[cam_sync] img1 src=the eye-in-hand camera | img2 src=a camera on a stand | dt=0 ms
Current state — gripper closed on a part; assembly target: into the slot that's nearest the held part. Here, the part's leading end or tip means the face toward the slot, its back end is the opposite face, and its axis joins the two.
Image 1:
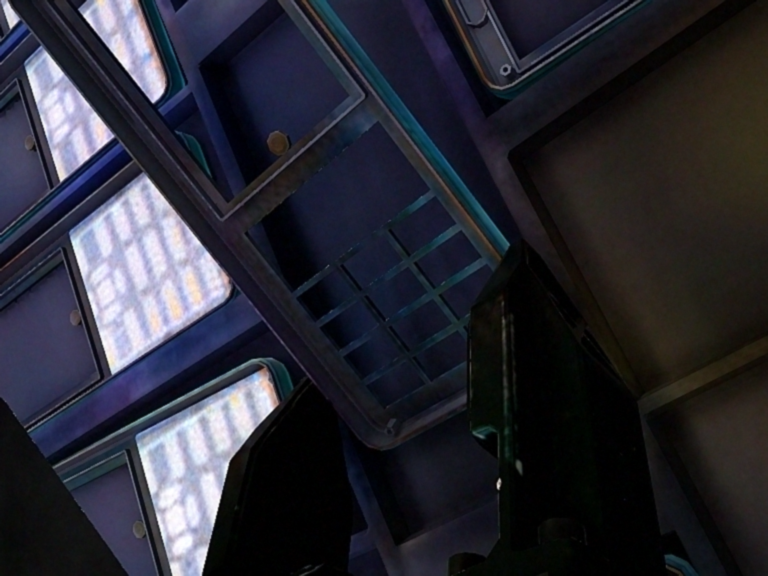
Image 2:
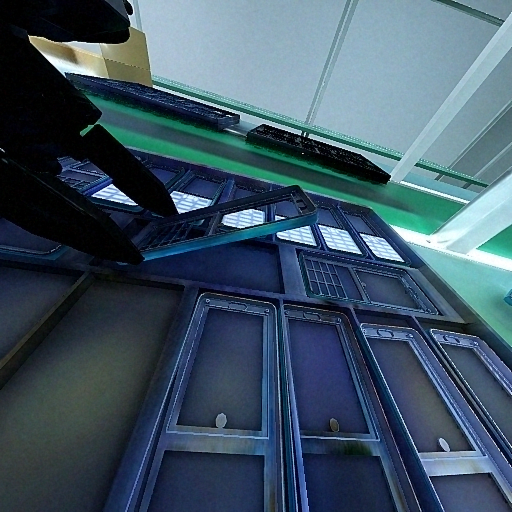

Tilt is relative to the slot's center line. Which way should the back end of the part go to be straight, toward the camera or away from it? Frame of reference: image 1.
Away from the camera, by 16°.
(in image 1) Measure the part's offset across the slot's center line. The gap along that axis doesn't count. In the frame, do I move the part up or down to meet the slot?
down
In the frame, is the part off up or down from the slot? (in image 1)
up
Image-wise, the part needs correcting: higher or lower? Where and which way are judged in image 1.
Lower
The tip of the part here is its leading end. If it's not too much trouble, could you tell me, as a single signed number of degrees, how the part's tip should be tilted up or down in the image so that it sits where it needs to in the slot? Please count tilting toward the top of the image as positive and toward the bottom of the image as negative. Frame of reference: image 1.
-23°
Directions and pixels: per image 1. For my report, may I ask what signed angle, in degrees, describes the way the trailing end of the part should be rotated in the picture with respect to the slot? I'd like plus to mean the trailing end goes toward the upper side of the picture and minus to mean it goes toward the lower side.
+23°
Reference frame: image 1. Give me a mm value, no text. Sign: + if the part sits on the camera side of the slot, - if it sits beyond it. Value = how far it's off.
-6
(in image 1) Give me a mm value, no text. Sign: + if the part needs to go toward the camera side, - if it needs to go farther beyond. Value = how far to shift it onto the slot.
6
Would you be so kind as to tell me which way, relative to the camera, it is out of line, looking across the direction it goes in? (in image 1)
Away from the camera
